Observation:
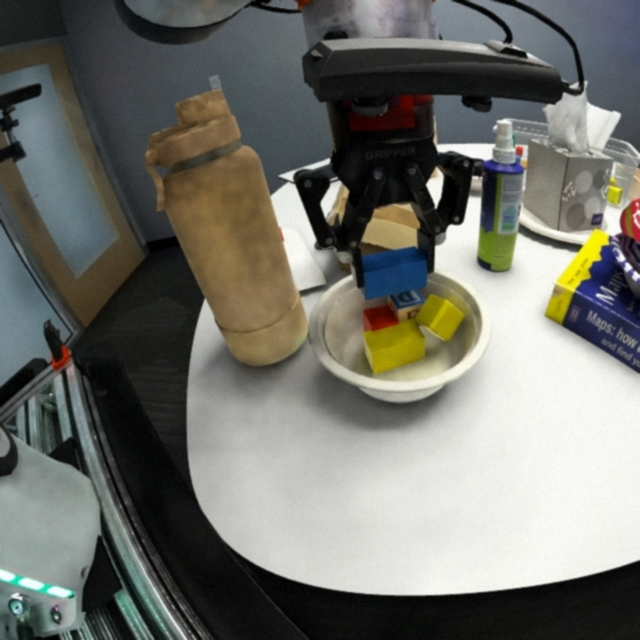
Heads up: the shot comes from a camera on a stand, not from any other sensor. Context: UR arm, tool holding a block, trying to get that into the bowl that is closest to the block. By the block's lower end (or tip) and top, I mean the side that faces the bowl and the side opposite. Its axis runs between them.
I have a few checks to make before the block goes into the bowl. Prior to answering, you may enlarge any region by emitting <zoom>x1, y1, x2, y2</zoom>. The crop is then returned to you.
<zoom>230, 150, 570, 490</zoom>
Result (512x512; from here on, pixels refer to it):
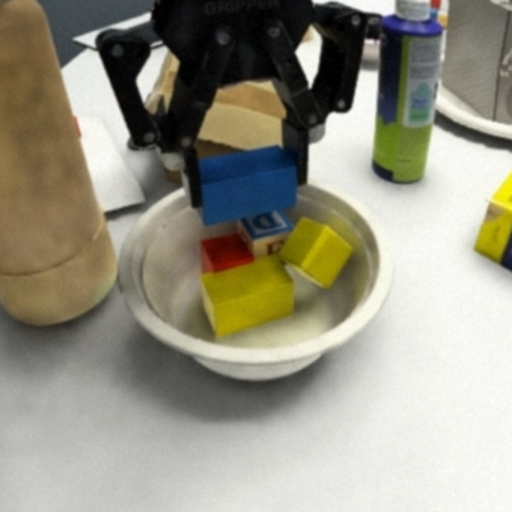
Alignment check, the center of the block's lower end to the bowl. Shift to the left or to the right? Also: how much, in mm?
right, 5.6 mm
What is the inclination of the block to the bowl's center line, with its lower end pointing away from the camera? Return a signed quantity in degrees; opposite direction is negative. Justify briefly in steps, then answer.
Lower end at [243, 203]
20 mm back along its center line: [243, 176]
If it were straight, that would be at [241, 176]
The difference has a component of 0.4 px further from the camera
At about 0.93 px/mm, that's 0.4 / 0.93 = 0.4 mm
Its top leans asin(0.4 / 20) = 1° that way, so its lower end points nearer to the camera
Final answer: -1
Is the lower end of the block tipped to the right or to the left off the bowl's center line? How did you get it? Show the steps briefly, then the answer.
Lower end at [243, 203]
20 mm back along its center line: [243, 176]
If it were straight, that would be at [241, 176]
The difference has a component of 1.6 px to the right
At about 1.7 px/mm, that's 1.6 / 1.7 = 0.9 mm
Its top leans asin(0.9 / 20) = 3° that way, so its lower end points to the left
Final answer: left
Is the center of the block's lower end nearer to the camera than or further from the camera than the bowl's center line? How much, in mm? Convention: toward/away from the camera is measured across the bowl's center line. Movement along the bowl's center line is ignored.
further, 36.6 mm
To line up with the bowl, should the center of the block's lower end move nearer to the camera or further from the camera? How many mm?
nearer, 36.6 mm
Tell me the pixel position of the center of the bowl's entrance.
[255, 247]
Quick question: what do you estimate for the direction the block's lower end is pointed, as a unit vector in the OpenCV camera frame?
[0.14, 0.75, 0.64]
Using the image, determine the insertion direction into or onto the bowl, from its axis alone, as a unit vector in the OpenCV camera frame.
[0.19, 0.74, 0.65]
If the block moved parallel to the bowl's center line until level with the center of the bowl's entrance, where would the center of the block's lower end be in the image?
[243, 208]
